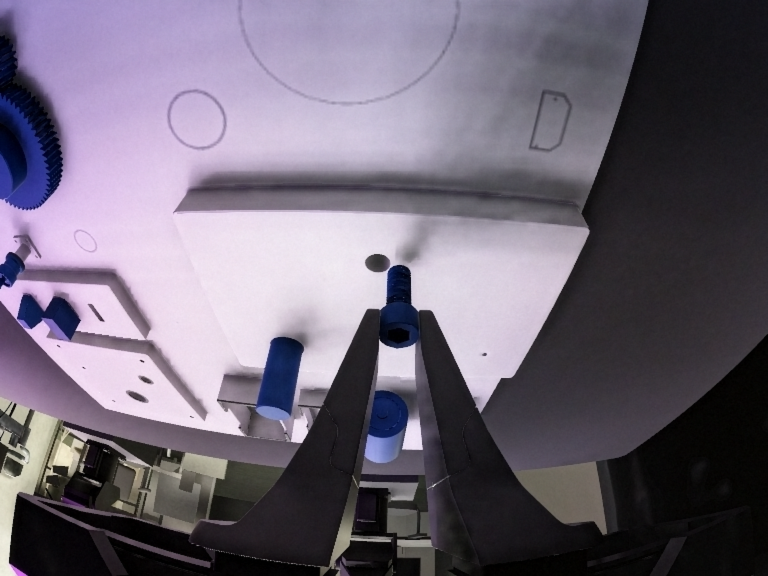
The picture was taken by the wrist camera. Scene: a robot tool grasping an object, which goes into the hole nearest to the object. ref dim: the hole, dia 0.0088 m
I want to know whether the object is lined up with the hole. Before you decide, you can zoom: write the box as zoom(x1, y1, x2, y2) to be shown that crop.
zoom(330, 240, 450, 360)
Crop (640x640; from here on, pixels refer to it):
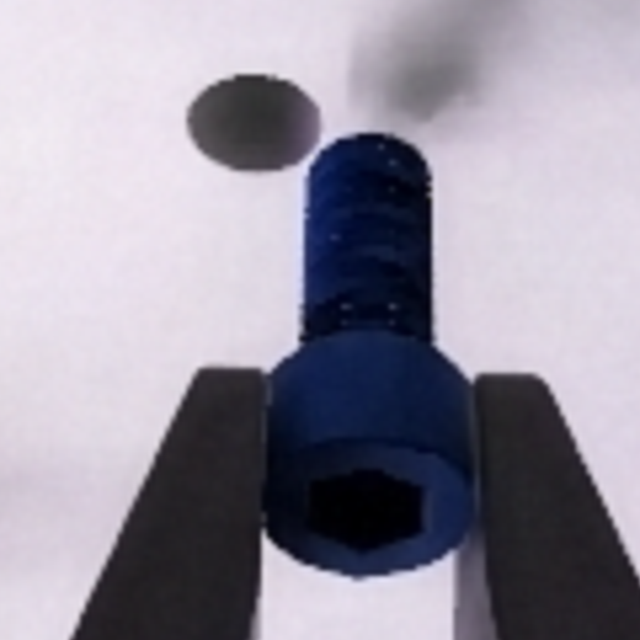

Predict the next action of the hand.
Swing the object's back end 4.4° to the far side, pivoting on its leading end. Shift the object 7.6 mm left and 0.7 mm to the far side. Then push it straight in.
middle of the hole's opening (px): (255, 125)
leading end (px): (368, 174)
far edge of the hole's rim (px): (255, 172)
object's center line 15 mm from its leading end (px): (367, 338)
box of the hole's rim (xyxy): [189, 76, 321, 172]
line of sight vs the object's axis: 41.0°
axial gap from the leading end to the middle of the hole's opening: 4.9 mm
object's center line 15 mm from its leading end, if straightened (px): (366, 351)
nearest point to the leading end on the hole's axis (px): (252, 177)
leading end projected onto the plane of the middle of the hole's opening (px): (368, 122)
